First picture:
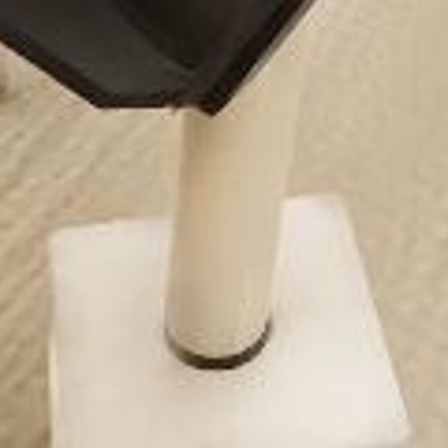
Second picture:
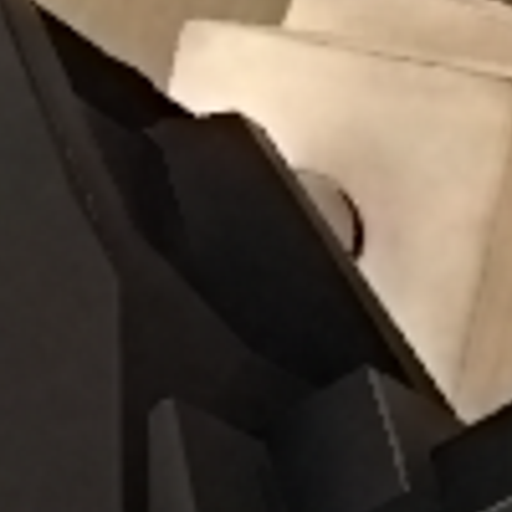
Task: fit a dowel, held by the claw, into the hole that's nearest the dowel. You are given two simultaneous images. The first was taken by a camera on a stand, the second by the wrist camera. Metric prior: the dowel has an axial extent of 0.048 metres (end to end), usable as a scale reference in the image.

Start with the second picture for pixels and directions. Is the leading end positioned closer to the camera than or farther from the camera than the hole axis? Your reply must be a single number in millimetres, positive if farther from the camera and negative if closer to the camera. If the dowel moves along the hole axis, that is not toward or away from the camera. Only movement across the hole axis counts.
-0.4

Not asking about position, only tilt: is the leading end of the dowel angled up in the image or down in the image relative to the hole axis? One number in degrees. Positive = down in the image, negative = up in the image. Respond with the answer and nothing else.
3.8
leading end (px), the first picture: (215, 316)
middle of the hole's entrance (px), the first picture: (217, 325)
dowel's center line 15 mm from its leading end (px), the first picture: (229, 199)
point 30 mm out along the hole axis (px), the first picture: (231, 66)
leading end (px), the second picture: (300, 232)
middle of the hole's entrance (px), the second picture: (304, 234)
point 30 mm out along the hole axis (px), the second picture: (110, 262)
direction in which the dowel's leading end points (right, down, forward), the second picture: [0.52, 0.05, 0.86]
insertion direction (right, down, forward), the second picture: [0.50, -0.02, 0.86]
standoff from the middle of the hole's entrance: 1.6 mm
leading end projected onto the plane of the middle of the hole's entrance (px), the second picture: (309, 231)
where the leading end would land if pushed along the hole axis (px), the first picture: (215, 329)
